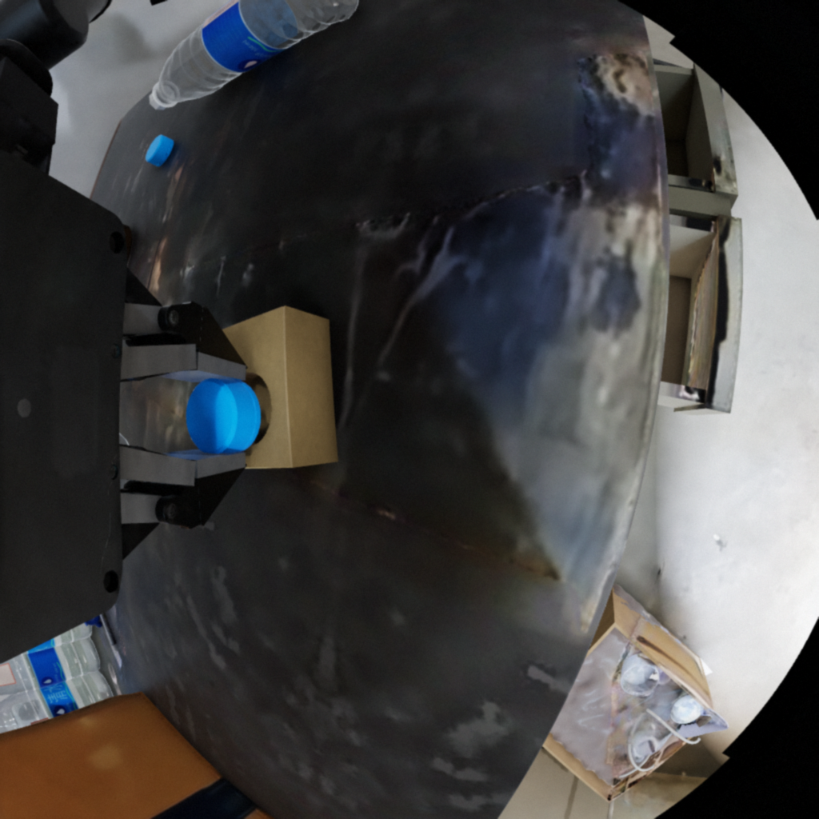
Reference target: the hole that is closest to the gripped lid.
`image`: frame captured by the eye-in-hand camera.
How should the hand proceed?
Swing the gripped lid's rear end 9° to the far side, pivoting on its leading end. Shift the gripped lid 3.0 mm toward the top of the picture. Then push it straight in.
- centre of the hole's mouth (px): (246, 409)
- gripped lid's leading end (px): (234, 416)
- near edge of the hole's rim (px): (271, 409)
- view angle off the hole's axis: 50°
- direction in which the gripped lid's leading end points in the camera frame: [0.31, 0.01, 0.95]
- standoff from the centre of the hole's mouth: 6.9 mm
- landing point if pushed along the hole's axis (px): (246, 416)
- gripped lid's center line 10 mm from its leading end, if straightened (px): (215, 415)
